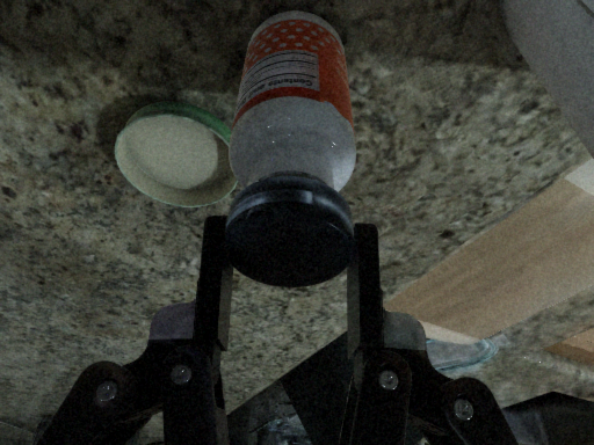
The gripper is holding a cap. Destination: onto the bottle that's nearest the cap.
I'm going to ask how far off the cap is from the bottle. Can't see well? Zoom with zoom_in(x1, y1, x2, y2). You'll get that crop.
zoom_in(180, 100, 400, 320)
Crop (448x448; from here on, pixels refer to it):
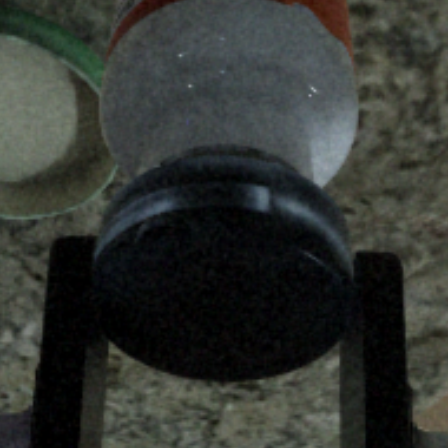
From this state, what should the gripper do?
Move the cap 0.66 cm away from the camera. Then push it straight on.
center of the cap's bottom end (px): (224, 244)
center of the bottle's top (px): (225, 210)
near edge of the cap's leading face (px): (227, 153)
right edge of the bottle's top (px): (315, 214)
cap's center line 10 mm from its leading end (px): (222, 294)
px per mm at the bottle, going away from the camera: 3.9
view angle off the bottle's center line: 47°
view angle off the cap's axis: 50°
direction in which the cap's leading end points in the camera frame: [0.02, -0.77, 0.64]
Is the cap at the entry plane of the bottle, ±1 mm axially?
no
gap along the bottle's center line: 1.37 cm
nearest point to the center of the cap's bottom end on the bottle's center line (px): (223, 270)
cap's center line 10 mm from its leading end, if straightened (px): (222, 294)
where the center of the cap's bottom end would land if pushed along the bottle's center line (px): (226, 184)
